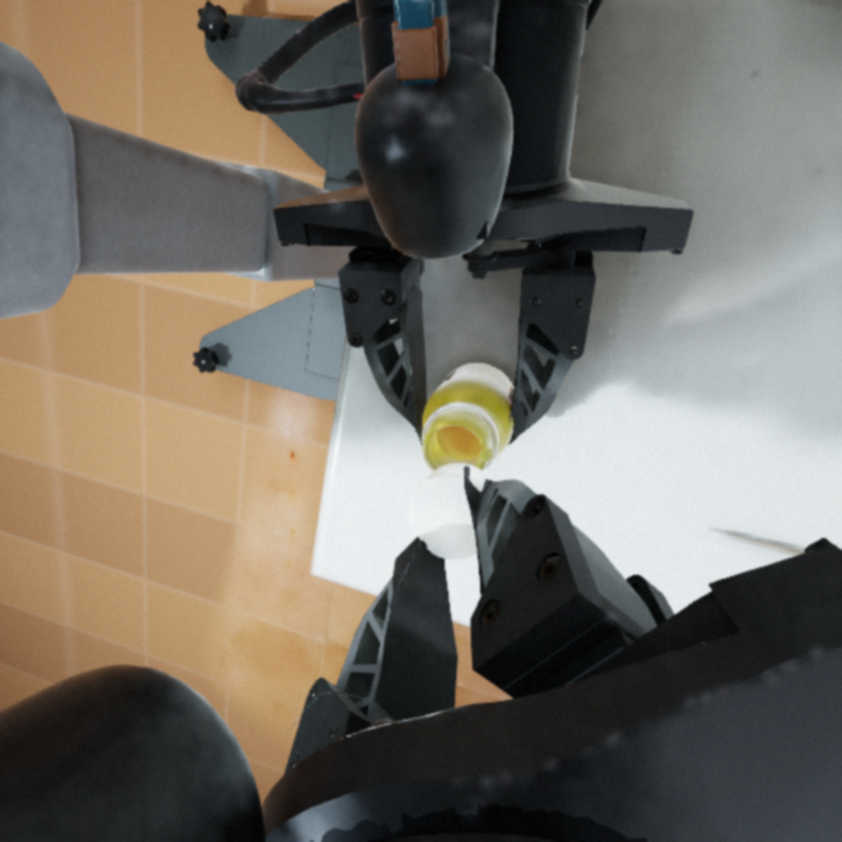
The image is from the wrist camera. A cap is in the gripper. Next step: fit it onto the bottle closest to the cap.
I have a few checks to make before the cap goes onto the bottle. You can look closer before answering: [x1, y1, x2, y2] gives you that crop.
[310, 330, 570, 590]
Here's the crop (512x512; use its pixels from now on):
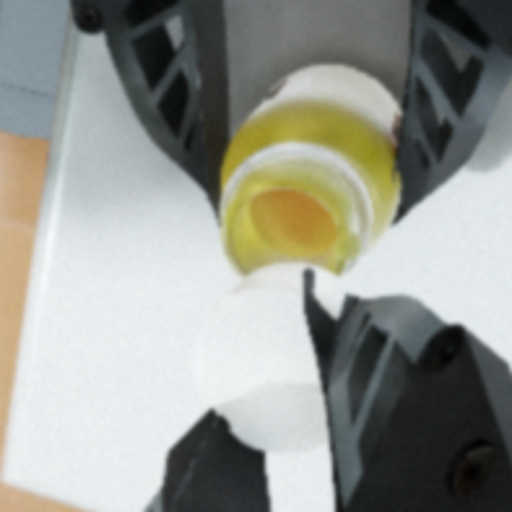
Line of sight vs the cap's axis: 23 deg
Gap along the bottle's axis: 10.6 mm
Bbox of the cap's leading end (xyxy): [218, 262, 379, 420]
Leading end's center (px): [296, 342]
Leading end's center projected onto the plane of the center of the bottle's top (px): [304, 318]
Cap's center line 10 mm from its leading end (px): [283, 359]
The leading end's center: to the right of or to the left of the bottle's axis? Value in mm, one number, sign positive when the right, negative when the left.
+8.1
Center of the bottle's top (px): [288, 242]
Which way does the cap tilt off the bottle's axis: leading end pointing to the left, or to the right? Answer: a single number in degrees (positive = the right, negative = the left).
+7
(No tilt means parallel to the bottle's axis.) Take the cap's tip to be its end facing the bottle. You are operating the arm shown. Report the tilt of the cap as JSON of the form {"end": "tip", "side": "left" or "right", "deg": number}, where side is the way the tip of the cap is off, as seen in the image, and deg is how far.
{"end": "tip", "side": "right", "deg": 7}
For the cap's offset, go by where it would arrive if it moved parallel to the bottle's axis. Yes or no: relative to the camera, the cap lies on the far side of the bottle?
Yes
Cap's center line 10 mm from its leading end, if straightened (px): [288, 367]
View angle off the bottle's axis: 23 deg
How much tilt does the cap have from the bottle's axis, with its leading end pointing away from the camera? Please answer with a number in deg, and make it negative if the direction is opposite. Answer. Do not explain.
+6
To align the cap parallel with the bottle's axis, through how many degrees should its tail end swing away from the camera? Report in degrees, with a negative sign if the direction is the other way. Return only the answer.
+6
